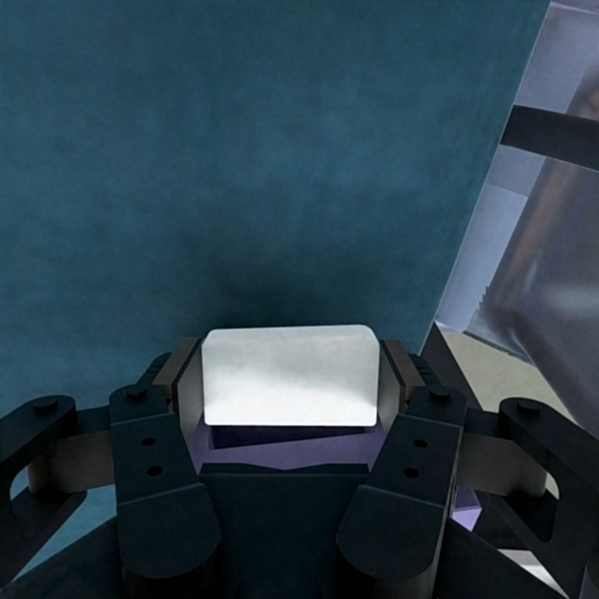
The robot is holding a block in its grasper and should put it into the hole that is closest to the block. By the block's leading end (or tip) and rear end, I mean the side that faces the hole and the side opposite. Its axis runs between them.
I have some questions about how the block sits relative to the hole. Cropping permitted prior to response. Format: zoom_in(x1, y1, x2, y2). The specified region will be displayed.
zoom_in(110, 280, 410, 580)
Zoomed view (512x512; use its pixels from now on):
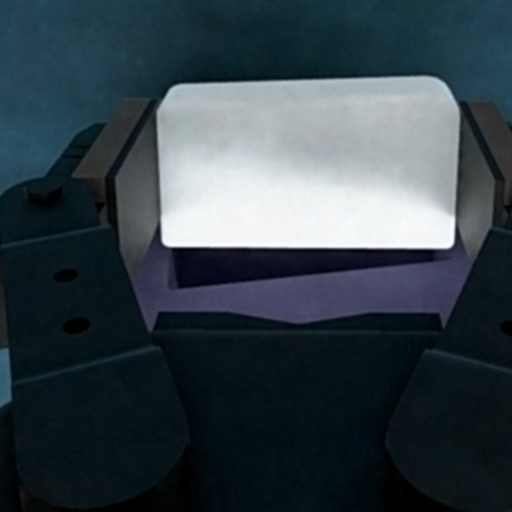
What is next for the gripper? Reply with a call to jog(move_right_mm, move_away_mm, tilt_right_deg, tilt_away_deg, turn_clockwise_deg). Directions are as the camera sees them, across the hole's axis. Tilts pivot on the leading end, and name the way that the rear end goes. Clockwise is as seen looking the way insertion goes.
jog(0.3, 0.6, -1, -24, -7)
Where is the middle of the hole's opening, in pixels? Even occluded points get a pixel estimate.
(309, 248)
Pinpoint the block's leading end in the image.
(308, 233)
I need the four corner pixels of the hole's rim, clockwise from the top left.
(168, 237), (439, 209), (454, 259), (167, 290)
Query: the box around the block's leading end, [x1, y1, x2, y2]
[161, 218, 454, 250]
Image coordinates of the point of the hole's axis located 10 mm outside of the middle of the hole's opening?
(309, 216)
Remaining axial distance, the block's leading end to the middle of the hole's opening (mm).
5.3 mm
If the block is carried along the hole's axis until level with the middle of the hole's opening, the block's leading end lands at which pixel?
(308, 250)
